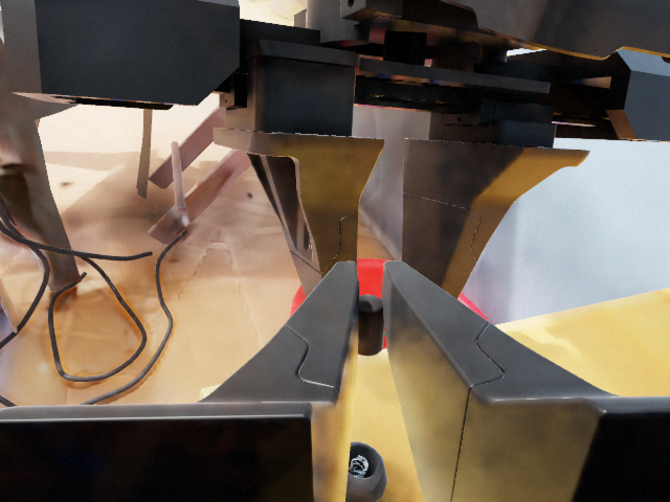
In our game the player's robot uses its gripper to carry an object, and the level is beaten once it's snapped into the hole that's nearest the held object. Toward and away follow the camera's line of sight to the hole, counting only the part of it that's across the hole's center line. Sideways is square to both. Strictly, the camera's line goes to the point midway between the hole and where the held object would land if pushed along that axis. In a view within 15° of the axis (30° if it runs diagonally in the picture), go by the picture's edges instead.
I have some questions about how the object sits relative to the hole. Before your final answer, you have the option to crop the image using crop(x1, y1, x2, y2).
crop(190, 202, 490, 502)
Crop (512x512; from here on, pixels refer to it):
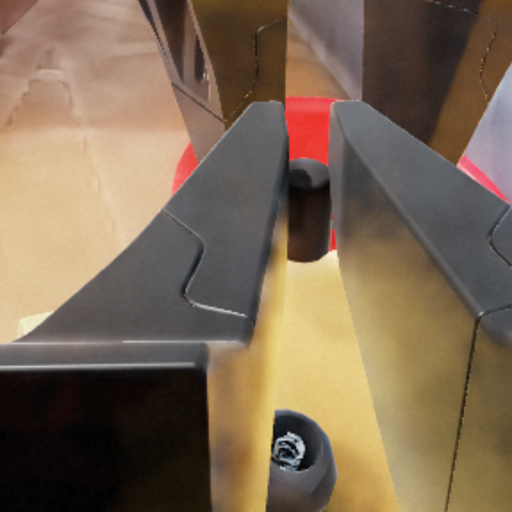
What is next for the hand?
Swing the object's top 14° right and 3° closer to the camera, pivoting on its lower end. Shift the object 9 mm right and 5 mm closer to the camera. Then push it straight in.
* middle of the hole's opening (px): (292, 442)
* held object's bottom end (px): (302, 246)
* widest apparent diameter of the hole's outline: 60 px
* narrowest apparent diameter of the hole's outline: 50 px
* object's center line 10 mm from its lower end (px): (304, 188)
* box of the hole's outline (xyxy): [264, 416, 320, 470]
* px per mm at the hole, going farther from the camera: 5.6
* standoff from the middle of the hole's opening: 36 mm
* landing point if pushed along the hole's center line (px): (251, 393)
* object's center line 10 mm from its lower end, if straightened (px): (320, 196)
